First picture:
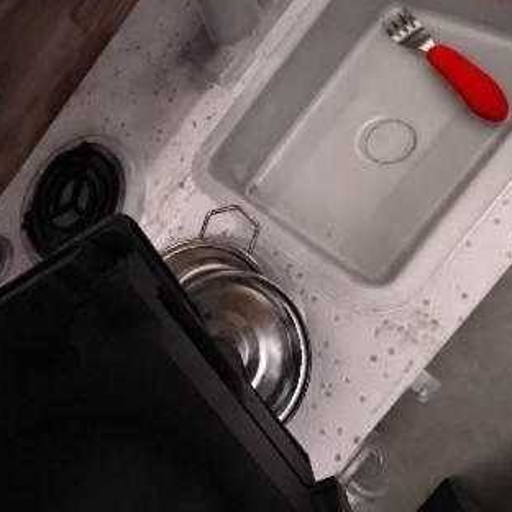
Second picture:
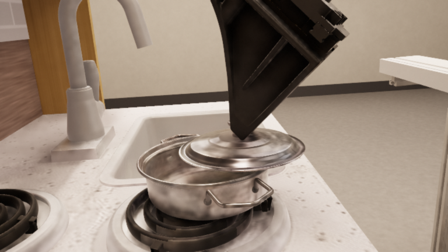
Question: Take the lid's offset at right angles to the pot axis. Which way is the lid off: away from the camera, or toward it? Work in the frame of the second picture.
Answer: away

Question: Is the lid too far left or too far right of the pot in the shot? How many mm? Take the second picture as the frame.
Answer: Right, 25.8 mm

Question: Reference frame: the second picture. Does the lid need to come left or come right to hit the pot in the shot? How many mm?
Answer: Left, 25.8 mm

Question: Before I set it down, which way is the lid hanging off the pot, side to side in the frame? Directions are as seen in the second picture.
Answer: Right
